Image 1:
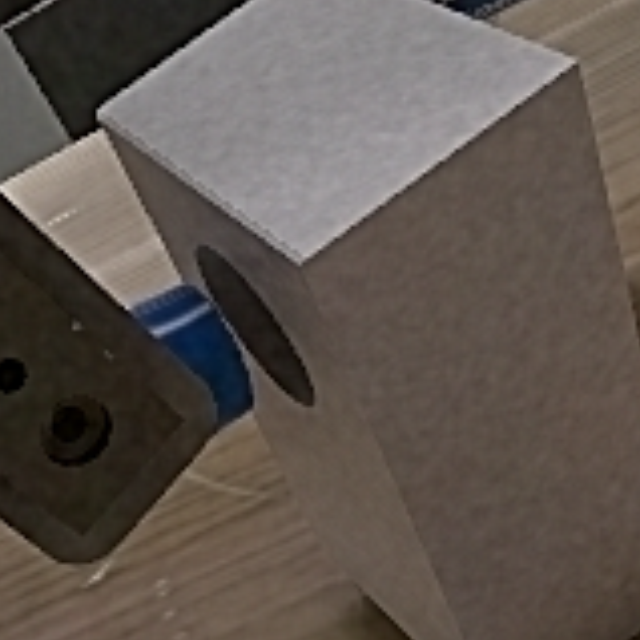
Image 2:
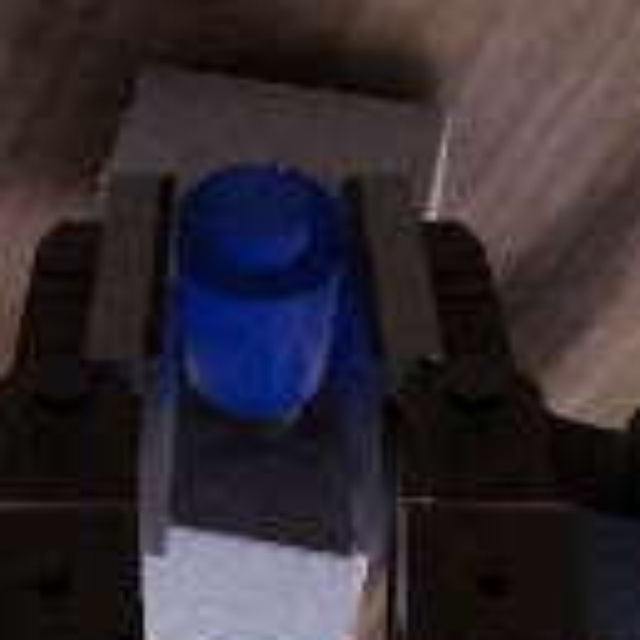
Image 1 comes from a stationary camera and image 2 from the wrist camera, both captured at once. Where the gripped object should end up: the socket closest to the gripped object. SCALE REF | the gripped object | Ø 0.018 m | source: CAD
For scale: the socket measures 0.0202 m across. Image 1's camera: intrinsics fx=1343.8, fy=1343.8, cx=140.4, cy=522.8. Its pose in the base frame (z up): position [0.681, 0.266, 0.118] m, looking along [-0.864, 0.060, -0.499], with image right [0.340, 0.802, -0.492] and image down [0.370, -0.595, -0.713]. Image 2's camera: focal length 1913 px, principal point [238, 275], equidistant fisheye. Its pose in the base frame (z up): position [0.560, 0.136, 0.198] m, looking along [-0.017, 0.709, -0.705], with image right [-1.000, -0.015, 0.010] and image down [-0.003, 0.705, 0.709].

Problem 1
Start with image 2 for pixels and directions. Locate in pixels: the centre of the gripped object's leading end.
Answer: [256, 360]
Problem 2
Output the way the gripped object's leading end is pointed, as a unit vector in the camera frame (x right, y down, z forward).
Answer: [-0.01, 0.59, 0.81]
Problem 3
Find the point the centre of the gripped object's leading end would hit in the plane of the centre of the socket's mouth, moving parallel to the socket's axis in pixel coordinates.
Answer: [255, 379]
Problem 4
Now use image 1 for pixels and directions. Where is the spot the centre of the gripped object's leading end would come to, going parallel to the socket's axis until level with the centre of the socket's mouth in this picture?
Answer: [242, 328]
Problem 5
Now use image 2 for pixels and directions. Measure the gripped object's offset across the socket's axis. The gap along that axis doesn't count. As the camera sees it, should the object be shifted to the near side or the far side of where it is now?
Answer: the near side
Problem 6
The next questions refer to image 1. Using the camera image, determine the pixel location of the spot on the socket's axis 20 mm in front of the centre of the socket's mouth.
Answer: [95, 443]
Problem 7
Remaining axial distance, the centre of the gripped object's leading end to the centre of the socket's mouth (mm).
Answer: 3.2 mm
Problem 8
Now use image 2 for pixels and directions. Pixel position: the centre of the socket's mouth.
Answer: [209, 392]
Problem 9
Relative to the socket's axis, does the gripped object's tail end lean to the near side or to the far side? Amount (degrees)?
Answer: 9 degrees to the near side
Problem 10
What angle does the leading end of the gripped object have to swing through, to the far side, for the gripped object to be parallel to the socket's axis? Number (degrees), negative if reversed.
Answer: -9
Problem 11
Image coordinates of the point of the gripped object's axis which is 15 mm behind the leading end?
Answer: [258, 280]
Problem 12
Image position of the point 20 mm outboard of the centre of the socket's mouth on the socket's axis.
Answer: [211, 264]
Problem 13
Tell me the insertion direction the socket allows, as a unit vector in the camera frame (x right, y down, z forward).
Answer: [-0.02, 0.70, 0.71]
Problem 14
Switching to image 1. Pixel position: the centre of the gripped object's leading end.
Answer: [217, 346]
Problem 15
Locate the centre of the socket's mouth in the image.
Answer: [254, 327]
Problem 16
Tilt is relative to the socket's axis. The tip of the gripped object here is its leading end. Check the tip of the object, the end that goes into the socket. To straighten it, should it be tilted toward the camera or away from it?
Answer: Toward the camera
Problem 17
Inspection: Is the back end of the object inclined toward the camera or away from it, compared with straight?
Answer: The back end is inclined 4° toward the camera.
